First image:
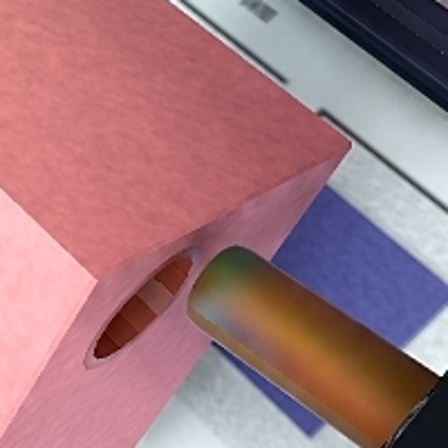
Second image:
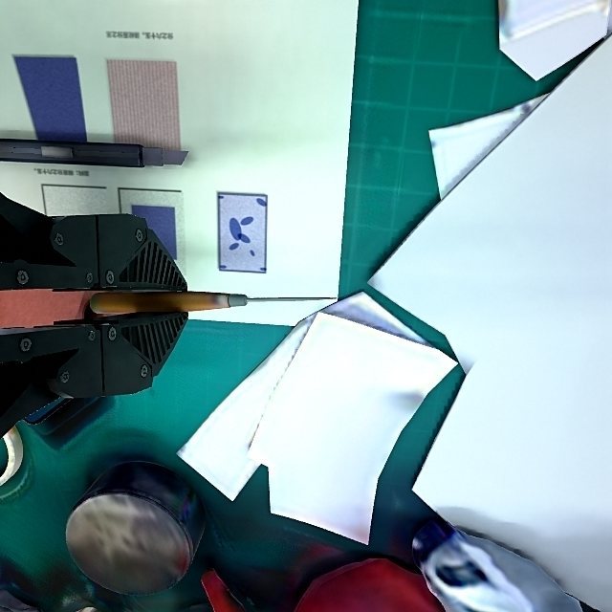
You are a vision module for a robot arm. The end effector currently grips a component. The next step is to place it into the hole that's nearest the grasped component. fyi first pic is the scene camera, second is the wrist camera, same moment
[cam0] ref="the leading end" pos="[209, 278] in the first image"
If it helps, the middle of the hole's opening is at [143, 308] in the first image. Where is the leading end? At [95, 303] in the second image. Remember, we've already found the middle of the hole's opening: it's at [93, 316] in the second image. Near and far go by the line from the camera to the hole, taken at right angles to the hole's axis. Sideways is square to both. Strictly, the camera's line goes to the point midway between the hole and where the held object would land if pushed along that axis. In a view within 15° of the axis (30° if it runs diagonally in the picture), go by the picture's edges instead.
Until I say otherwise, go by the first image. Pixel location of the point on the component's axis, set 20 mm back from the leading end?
[360, 385]

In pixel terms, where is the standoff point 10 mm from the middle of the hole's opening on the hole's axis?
[207, 369]

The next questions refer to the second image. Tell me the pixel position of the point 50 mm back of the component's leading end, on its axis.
[181, 301]

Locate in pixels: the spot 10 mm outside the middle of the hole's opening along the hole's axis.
[110, 316]

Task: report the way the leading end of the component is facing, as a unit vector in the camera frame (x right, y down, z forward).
[-0.98, 0.02, 0.19]

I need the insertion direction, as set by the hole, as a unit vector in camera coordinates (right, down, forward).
[-1.00, -0.05, 0.06]

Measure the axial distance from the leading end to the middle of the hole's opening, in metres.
0.003 m

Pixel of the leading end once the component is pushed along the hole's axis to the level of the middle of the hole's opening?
[90, 302]

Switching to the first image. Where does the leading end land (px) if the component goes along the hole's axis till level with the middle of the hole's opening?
[189, 260]

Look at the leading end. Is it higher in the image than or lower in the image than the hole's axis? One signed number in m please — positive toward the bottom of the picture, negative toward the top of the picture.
-0.008

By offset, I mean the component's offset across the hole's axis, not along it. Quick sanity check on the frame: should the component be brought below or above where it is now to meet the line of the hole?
Below

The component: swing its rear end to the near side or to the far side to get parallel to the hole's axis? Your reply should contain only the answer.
Far side

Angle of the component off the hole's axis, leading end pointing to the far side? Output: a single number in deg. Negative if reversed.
+5

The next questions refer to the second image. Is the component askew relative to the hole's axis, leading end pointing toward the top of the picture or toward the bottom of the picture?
Down

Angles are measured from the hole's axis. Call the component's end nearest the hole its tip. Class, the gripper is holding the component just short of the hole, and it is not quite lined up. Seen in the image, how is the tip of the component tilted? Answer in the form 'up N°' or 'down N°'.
down 3°
